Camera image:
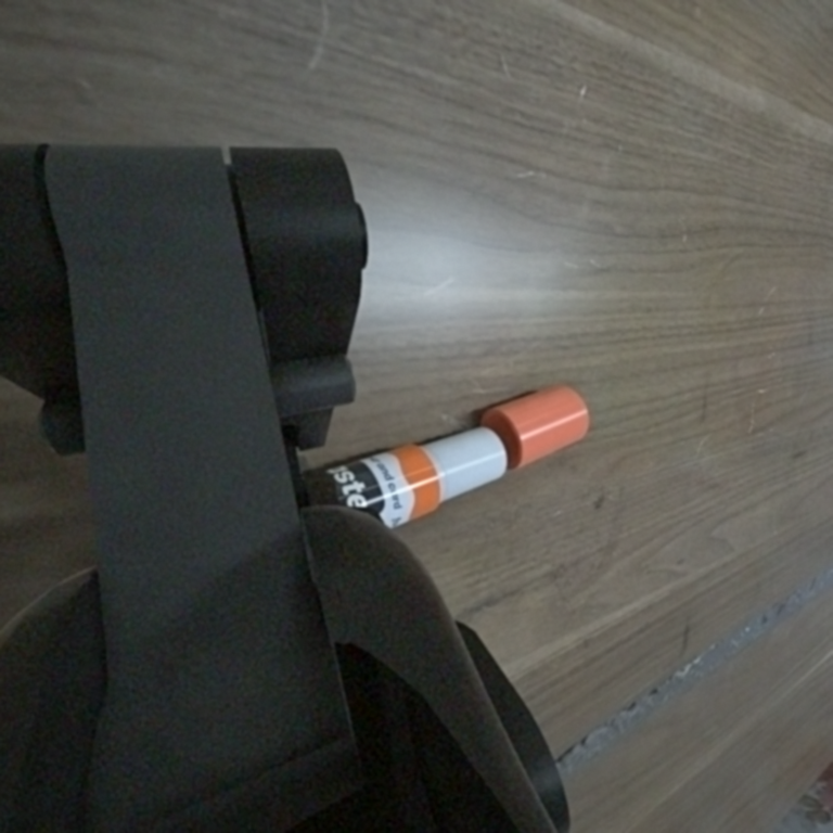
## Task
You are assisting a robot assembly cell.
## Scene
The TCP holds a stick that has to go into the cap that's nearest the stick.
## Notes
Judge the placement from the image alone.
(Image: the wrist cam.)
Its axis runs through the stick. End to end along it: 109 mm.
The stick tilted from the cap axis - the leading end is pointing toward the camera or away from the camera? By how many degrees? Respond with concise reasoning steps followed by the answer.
If it were straight, the stick would be seen about 59° from end-on
It's seen about 51° from end-on
Its rear end leans 59 - 51 = 8° toward the camera, so its leading end points away from the camera
Answer: away, 8 degrees

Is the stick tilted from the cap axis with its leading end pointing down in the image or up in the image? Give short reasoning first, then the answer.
Leading end at [487, 453]
50 mm back along its center line: [374, 494]
If it were straight, that would be at [370, 501]
The difference has a component of 5.3 px up in the image
At about 3.03 px/mm, that's 5.3 / 3.03 = 1.7 mm
Its rear end leans asin(1.7 / 50) = 2° that way, so its leading end points down in the image
Answer: down
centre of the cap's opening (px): [500, 439]
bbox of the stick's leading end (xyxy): [470, 427, 506, 478]
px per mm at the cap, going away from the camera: 1.4
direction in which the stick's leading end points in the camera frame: [0.83, -0.23, 0.51]
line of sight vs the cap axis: 56 degrees
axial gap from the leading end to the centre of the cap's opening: 6.0 mm
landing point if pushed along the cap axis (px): [499, 447]
